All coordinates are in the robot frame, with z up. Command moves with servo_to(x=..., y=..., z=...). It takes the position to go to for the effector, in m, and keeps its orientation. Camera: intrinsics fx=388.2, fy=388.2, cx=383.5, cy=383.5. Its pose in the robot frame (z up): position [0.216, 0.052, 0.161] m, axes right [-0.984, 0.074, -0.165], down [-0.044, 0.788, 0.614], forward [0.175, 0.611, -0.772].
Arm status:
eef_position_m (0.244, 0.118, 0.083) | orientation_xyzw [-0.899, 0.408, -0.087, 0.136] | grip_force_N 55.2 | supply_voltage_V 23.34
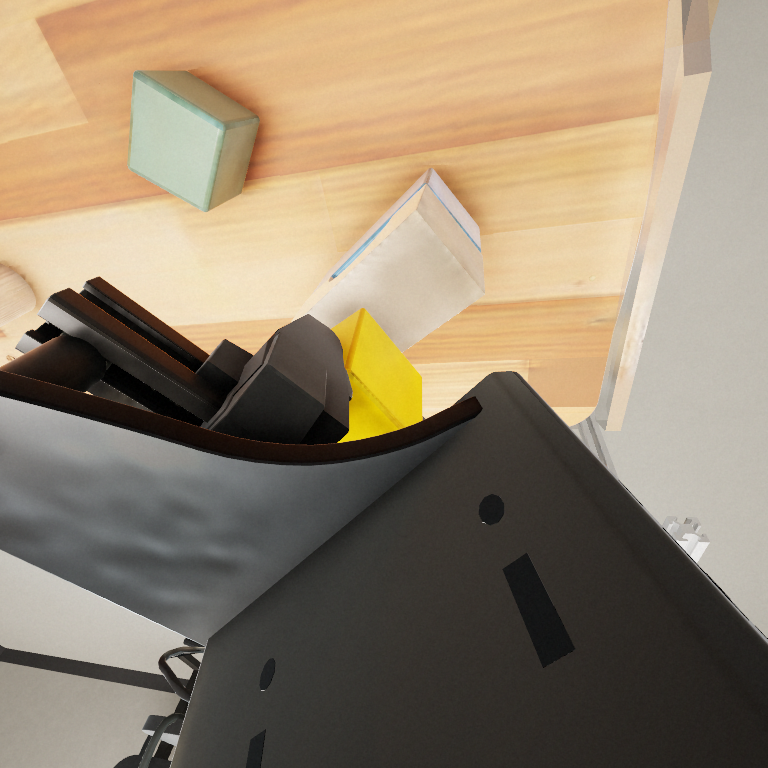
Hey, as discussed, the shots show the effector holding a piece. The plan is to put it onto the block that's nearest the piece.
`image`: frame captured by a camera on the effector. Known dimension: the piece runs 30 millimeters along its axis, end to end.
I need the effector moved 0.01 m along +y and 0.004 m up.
servo_to(x=0.244, y=0.128, z=0.087)

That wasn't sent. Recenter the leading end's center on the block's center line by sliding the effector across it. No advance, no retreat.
servo_to(x=0.241, y=0.109, z=0.083)
